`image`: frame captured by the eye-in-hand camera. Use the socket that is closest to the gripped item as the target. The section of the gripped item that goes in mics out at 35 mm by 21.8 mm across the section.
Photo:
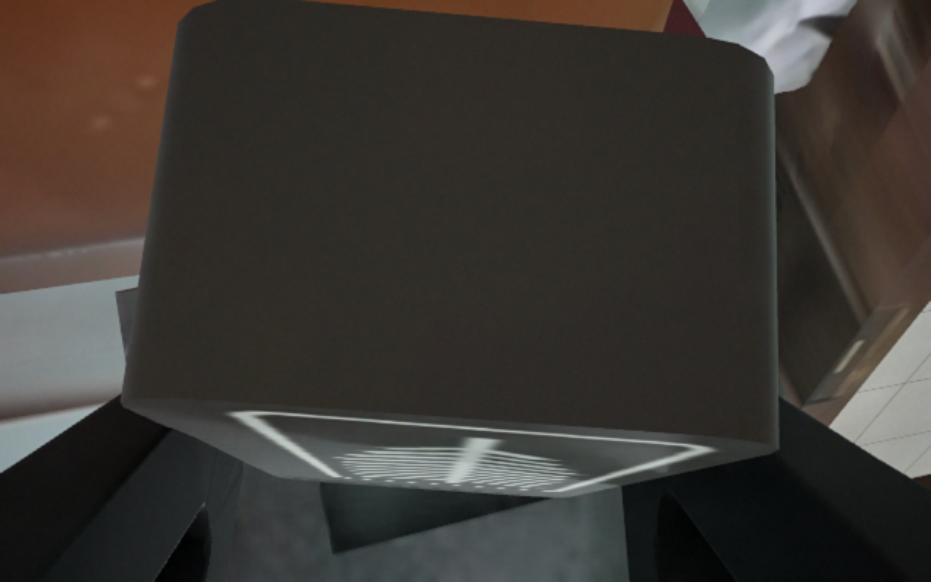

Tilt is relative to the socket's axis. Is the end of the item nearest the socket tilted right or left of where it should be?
right
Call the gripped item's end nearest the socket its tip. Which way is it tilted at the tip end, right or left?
right
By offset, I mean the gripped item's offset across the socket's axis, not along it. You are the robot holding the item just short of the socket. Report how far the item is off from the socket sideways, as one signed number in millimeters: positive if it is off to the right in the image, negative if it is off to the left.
-4 mm
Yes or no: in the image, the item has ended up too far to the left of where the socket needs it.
Yes
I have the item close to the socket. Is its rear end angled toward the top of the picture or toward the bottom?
Bottom
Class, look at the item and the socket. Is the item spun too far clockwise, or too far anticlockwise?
clockwise
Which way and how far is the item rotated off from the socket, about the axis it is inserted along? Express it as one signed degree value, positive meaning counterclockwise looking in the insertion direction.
-18°
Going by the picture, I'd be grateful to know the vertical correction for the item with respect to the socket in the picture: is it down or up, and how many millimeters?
Down, 1 mm
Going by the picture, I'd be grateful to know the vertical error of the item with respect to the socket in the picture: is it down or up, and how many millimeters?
Up, 1 mm
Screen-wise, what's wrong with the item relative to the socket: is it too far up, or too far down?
It's too far up on the screen.
